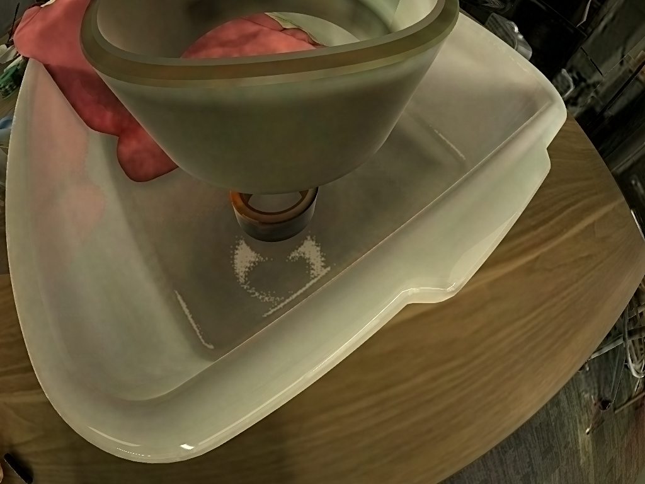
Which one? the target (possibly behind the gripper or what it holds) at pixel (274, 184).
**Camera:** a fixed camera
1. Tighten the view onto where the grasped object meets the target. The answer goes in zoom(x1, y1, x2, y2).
zoom(50, 0, 430, 380)
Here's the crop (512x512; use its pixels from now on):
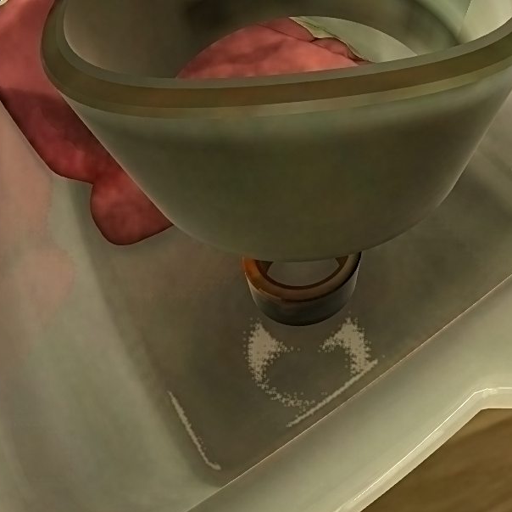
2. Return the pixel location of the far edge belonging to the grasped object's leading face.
(298, 7)
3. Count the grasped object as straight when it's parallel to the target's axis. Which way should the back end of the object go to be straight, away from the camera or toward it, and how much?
Away from the camera, 14 degrees.
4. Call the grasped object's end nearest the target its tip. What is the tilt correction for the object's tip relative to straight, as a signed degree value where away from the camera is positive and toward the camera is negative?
-14°
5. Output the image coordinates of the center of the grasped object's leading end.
(298, 100)
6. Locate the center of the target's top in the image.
(302, 248)
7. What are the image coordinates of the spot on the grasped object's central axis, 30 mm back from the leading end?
(291, 2)
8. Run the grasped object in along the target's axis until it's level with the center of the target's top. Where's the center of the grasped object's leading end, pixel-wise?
(302, 249)
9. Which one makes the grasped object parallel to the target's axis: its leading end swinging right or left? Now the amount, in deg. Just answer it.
Left, 3°
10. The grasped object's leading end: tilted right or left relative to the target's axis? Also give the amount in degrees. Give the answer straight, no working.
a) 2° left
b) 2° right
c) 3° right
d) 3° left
c
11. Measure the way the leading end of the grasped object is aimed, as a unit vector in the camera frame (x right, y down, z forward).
[-0.09, 0.16, 0.98]
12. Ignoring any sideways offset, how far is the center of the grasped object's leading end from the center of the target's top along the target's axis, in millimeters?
66.9 mm
